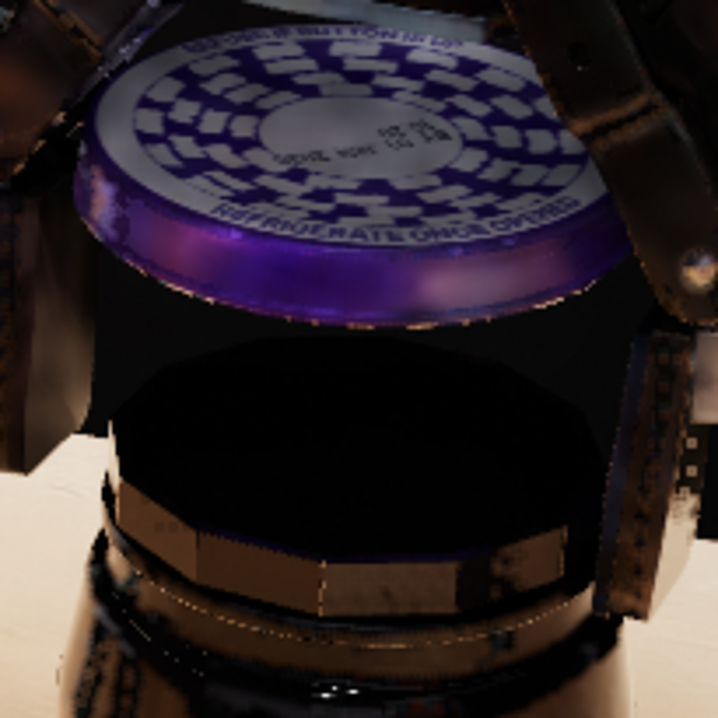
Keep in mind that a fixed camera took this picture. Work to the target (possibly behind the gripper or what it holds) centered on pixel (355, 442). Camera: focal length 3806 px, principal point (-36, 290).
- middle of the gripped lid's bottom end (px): (356, 198)
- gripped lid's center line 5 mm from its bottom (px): (358, 160)
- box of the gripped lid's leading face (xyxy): [73, 85, 641, 328]
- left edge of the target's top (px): (109, 426)
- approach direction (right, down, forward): [-0.01, 0.90, 0.43]
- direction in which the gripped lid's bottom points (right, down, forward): [-0.01, 0.89, 0.45]
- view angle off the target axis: 62°
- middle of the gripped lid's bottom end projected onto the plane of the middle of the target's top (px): (343, 419)
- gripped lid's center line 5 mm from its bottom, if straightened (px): (358, 160)
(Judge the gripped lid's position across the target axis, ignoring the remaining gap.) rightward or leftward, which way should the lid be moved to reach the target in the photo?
rightward
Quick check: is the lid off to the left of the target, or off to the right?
It's off to the left.
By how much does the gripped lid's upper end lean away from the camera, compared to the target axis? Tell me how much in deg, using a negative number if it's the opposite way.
-1
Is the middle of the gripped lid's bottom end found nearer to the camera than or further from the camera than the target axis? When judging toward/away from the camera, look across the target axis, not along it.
further
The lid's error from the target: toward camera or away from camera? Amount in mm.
Away from camera, 6 mm.
